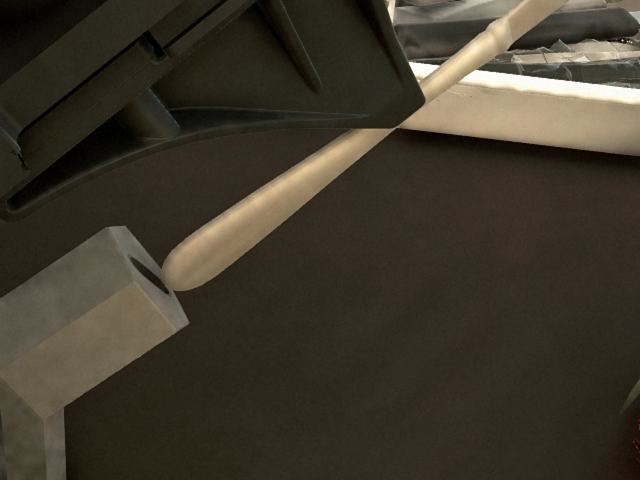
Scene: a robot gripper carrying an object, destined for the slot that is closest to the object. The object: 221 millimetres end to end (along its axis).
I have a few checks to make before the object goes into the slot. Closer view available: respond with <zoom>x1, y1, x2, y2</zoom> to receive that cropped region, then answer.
<zoom>40, 80, 350, 390</zoom>
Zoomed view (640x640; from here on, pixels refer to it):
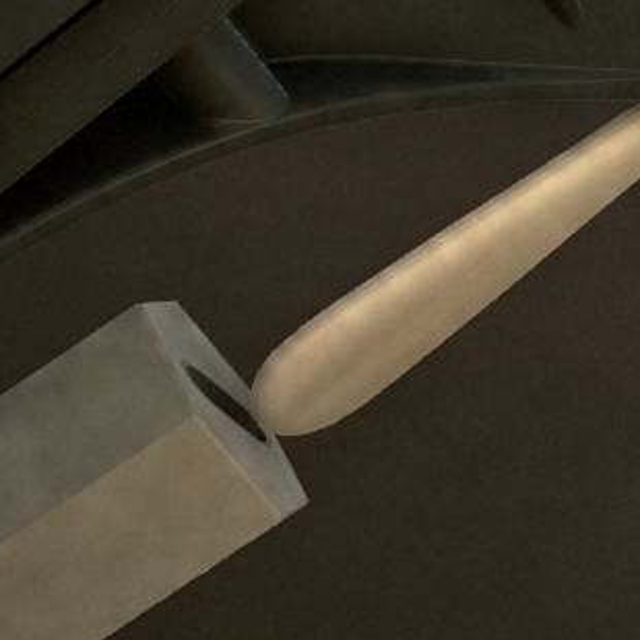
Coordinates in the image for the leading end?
(257, 422)
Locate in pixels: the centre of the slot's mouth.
(227, 404)
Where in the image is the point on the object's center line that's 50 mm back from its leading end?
(562, 198)
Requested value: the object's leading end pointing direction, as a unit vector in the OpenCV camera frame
[-0.80, 0.59, -0.07]
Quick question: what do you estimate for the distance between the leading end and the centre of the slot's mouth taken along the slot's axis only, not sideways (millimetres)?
1.7 mm
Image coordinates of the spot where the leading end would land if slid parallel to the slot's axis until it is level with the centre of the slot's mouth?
(247, 429)
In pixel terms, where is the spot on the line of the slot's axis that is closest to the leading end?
(238, 397)
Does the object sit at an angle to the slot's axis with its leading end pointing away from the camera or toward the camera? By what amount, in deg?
Toward, 8°
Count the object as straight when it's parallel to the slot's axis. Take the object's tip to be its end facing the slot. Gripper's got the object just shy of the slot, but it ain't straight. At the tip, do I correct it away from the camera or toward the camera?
Away
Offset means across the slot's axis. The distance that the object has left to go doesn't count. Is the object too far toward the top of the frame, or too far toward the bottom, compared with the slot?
Too far toward the bottom
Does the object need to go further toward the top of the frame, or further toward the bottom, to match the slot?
Further toward the top
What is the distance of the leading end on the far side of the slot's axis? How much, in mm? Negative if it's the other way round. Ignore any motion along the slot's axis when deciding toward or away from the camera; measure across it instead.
1.6
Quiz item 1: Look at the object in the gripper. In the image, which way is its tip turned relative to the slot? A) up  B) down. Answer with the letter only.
B
